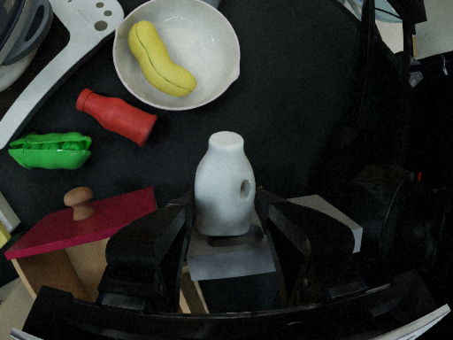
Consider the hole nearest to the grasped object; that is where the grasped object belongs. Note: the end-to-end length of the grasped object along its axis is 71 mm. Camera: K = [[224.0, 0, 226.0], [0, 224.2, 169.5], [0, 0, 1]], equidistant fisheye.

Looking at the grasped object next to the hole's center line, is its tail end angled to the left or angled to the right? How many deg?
7 deg right

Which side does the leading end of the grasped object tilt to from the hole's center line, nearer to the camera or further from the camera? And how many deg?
26 deg further

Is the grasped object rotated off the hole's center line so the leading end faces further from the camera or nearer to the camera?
Further

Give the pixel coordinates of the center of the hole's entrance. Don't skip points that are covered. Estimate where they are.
[235, 234]

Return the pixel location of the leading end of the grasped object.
[223, 221]

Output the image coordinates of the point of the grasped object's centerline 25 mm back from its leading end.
[224, 197]

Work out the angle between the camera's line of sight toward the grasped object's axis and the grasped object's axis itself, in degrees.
41

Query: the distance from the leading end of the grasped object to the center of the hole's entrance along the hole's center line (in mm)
13

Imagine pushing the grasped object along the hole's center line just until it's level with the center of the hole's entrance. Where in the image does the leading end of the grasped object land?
[225, 235]
